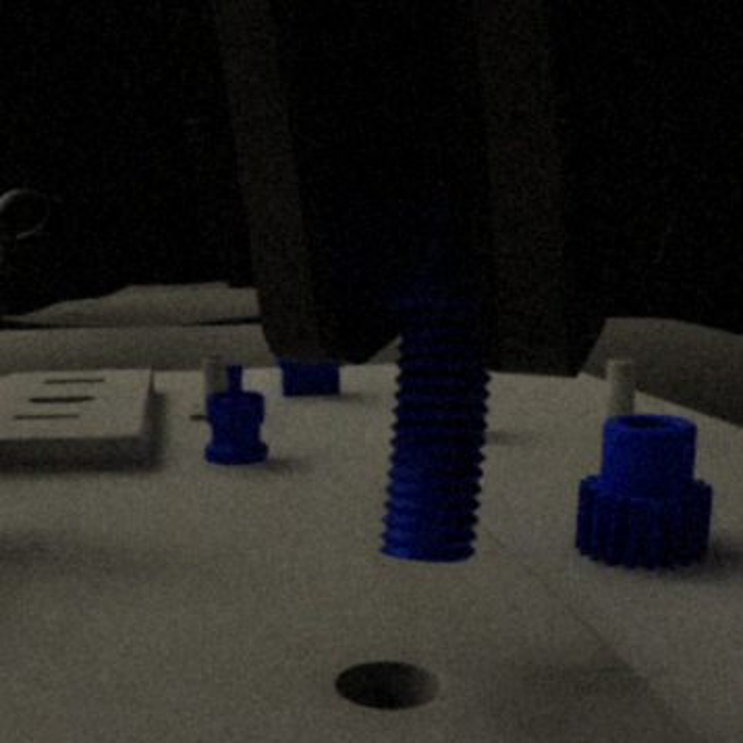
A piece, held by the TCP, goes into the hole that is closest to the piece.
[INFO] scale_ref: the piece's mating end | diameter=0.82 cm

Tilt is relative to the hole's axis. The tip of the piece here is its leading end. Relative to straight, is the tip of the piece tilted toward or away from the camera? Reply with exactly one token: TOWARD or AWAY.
TOWARD

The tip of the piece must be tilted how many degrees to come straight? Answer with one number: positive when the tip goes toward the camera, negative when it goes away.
-10°

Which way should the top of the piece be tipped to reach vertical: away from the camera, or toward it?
toward

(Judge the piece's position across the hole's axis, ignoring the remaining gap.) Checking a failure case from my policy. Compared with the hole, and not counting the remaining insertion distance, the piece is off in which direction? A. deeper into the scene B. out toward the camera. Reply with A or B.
A

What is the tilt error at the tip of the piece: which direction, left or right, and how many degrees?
Left, 4°

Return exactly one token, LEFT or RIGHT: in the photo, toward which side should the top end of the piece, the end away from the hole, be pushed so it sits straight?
LEFT

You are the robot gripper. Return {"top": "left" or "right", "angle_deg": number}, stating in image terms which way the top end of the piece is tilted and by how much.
{"top": "right", "angle_deg": 4}

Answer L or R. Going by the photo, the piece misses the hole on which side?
R
